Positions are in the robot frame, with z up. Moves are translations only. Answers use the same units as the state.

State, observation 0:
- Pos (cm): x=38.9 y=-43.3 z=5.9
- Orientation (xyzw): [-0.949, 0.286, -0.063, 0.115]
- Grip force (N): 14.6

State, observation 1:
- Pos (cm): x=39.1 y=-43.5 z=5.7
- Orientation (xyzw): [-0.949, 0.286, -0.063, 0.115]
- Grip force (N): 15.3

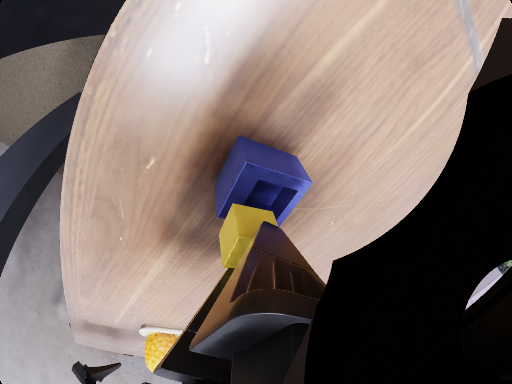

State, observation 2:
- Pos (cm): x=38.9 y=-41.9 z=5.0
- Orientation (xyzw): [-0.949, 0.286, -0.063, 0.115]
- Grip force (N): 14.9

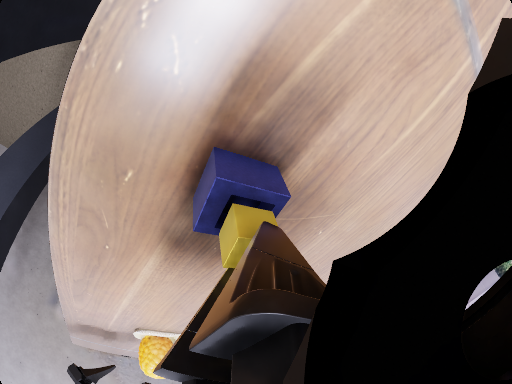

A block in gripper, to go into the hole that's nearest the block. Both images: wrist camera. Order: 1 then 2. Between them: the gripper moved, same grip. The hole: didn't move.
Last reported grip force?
14.9 N

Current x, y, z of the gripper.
x=38.9 y=-41.9 z=5.0

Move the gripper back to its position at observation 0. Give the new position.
x=38.9 y=-43.3 z=5.9
